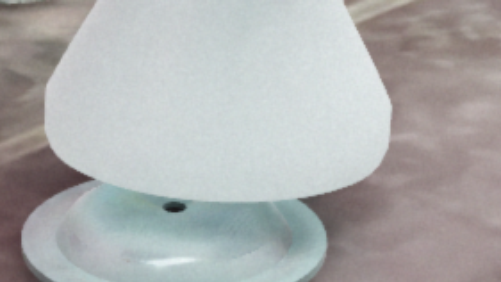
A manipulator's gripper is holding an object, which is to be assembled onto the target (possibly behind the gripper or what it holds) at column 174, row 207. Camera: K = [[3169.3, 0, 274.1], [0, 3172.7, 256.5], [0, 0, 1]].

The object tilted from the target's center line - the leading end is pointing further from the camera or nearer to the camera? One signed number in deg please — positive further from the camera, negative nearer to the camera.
-5
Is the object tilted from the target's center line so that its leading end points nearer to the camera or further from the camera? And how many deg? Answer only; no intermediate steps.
Nearer, 5 deg
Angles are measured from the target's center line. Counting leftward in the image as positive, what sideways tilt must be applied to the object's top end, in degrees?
2°
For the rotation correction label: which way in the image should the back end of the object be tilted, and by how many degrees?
Left, 2°
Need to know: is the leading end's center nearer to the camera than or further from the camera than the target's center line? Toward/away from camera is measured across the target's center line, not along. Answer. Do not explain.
Further
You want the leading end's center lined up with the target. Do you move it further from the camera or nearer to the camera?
Nearer
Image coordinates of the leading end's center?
(216, 142)
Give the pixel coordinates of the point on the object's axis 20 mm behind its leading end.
(222, 28)
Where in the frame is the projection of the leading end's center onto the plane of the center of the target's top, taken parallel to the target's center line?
(216, 168)
